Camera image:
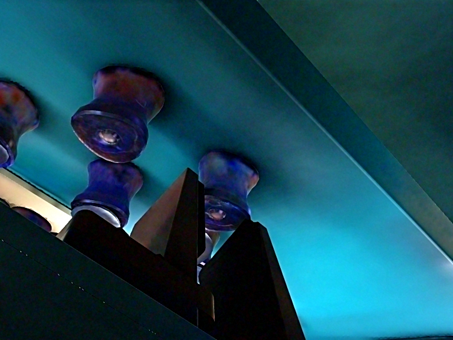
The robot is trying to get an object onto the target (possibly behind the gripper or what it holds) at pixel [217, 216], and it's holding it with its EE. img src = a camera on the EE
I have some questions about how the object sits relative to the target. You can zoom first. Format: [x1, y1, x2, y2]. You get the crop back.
[100, 160, 280, 340]
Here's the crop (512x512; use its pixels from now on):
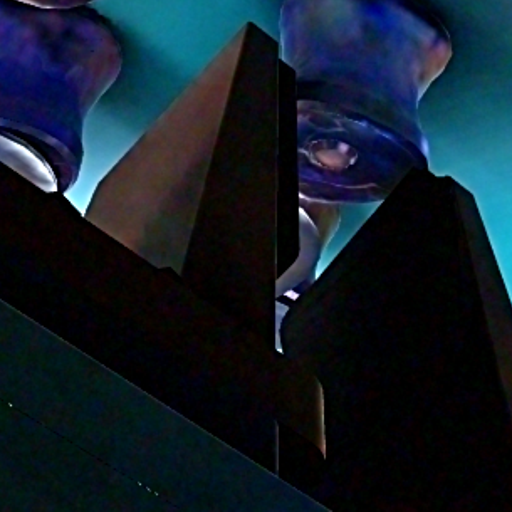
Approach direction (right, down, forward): [0.18, -0.78, 0.60]
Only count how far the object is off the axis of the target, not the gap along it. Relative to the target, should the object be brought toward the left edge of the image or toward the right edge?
It should be brought toward the right edge.
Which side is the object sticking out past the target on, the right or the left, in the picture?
left
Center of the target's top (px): (332, 160)
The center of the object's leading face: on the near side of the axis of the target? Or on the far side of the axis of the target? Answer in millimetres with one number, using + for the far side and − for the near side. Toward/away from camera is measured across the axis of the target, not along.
-0.1
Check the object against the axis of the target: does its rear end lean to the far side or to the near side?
Near side
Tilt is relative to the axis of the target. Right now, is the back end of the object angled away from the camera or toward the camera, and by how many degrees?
Toward the camera, 18 degrees
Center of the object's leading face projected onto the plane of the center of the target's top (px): (261, 143)
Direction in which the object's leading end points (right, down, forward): [0.12, -0.55, 0.83]
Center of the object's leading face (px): (235, 239)
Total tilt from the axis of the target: 18 degrees
